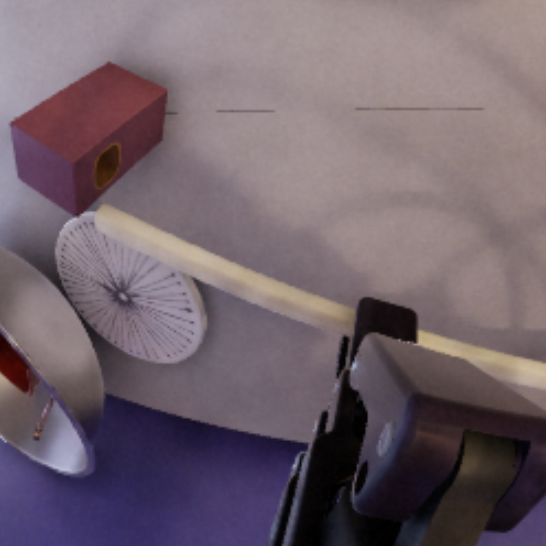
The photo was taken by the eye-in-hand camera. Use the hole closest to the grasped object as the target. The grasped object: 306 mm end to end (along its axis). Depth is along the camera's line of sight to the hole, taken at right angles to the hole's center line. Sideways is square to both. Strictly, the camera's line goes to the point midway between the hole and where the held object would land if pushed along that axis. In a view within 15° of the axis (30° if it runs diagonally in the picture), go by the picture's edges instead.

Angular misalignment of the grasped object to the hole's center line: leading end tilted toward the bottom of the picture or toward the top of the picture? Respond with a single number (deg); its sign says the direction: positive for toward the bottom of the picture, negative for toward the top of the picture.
5
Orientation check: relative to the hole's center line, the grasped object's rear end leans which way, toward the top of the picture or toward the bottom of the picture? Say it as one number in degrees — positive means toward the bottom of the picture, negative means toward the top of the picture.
-5
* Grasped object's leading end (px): (99, 216)
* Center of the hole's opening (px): (107, 166)
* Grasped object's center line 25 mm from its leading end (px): (155, 242)
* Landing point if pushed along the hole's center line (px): (86, 208)
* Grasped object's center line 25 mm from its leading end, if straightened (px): (152, 247)
